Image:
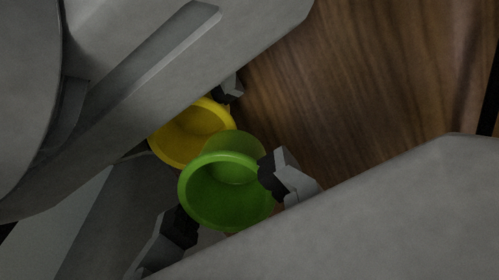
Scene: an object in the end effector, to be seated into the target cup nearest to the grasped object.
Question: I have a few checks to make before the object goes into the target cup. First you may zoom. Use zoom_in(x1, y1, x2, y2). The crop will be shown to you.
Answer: zoom_in(130, 30, 380, 280)
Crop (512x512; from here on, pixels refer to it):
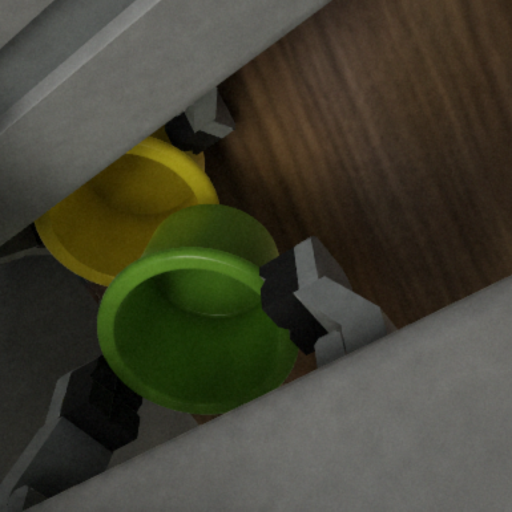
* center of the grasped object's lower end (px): (213, 262)
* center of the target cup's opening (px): (126, 221)
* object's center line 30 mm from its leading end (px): (200, 323)
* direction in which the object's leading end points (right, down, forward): [0.07, -0.47, 0.88]
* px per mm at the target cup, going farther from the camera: 2.8
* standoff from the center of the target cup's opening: 4 mm
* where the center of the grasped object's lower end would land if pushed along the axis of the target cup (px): (213, 253)
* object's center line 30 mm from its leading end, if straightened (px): (209, 334)
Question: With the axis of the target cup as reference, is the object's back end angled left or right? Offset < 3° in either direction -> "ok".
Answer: left
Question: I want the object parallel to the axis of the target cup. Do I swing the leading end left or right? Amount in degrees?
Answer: left, 5°
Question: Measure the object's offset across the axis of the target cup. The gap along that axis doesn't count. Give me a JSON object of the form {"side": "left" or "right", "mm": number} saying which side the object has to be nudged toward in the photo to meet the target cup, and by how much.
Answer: {"side": "left", "mm": 27}
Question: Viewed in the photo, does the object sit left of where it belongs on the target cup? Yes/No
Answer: No
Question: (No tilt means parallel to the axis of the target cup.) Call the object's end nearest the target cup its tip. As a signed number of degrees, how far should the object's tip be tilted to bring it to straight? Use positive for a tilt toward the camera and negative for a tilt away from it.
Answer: +6°
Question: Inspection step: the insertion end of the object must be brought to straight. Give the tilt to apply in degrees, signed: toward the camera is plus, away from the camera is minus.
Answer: 6°
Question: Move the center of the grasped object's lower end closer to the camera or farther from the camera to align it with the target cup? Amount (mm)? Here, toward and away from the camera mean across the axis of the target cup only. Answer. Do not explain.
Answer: closer, 7 mm
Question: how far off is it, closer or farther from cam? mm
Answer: farther, 7 mm
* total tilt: 8°
